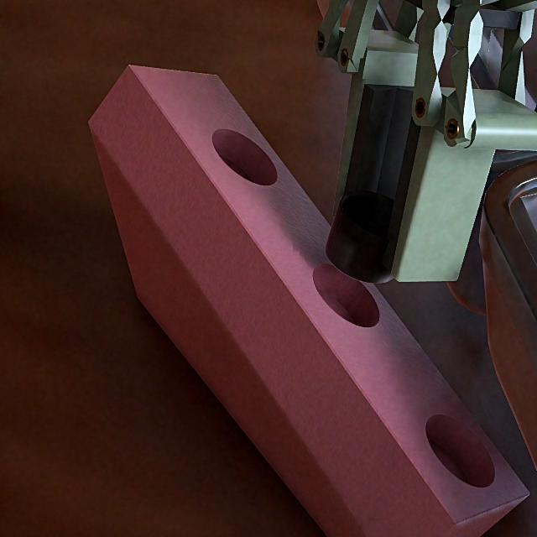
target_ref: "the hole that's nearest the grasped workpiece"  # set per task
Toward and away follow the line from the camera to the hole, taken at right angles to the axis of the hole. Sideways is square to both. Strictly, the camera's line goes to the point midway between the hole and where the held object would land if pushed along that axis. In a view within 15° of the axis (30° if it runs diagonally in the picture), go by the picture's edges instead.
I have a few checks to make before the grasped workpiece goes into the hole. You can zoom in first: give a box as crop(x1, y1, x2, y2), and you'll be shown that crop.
crop(240, 190, 420, 370)
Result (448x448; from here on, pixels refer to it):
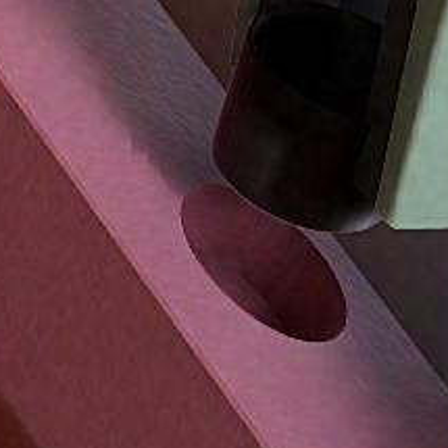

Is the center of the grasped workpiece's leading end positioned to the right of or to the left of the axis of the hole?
Left

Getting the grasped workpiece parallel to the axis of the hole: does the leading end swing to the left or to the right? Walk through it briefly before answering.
Leading end at (296,180)
10 mm back along its center line: (323,120)
If it were straight, that would be at (342,130)
The difference has a component of 20.3 px to the left
At about 7.52 px/mm, that's 20.3 / 7.52 = 2.7 mm
Its tail end leans asin(2.7 / 10) = 16° that way, so its leading end points to the right
Final answer: Left

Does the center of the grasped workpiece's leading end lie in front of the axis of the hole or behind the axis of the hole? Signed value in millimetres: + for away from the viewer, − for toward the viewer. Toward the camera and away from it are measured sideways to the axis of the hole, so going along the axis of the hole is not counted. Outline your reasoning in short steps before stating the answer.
Leading end at (296,180), hole at (264,262)
Gap along the axis ≈ 10.8 mm
Pushed straight in, it lands at (248,232)
Its miss has a component of 10.6 px away from the viewer
Scale that way ≈ 3.44 px/mm
Offset = 10.6 / 3.44 = 3.1 mm
Final answer: 3.1

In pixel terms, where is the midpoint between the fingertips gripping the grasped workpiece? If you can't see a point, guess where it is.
(380,133)

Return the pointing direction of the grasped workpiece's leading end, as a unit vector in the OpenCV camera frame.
[-0.32, 0.79, 0.53]

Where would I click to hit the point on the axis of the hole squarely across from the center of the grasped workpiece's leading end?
(313,209)
